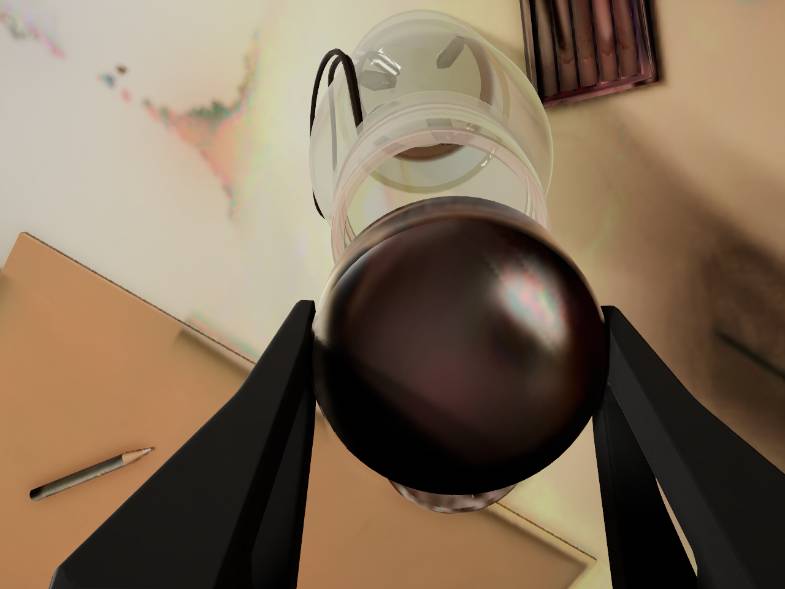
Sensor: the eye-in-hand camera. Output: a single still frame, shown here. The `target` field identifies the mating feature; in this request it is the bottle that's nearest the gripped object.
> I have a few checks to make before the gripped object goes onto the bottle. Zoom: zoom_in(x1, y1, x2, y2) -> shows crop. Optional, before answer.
zoom_in(280, 10, 760, 490)
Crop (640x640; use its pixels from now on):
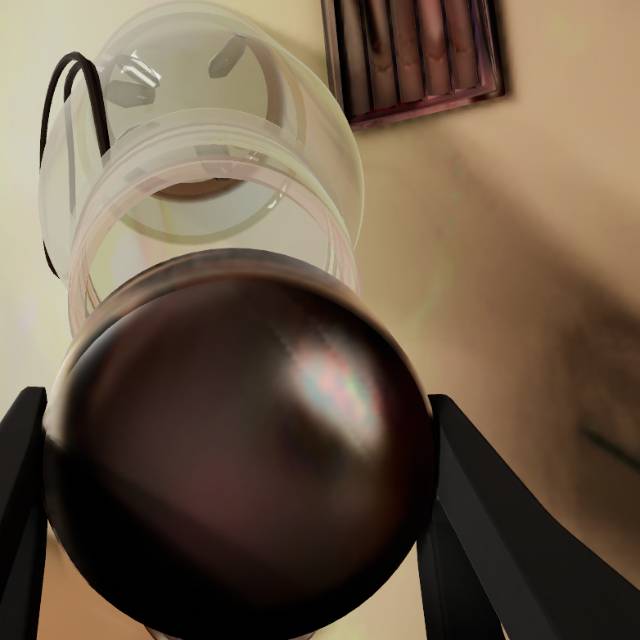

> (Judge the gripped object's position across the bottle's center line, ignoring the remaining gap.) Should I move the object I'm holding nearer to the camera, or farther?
I should move it nearer.

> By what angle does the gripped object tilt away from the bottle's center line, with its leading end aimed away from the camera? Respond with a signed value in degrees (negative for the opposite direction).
4
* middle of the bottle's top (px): (215, 308)
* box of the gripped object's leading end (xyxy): [51, 246, 410, 586]
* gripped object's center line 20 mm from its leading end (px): (237, 472)
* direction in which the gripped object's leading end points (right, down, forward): [0.02, -0.28, 0.96]
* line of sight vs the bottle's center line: 17 deg
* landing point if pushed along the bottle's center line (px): (226, 391)
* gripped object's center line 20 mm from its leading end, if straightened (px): (238, 482)
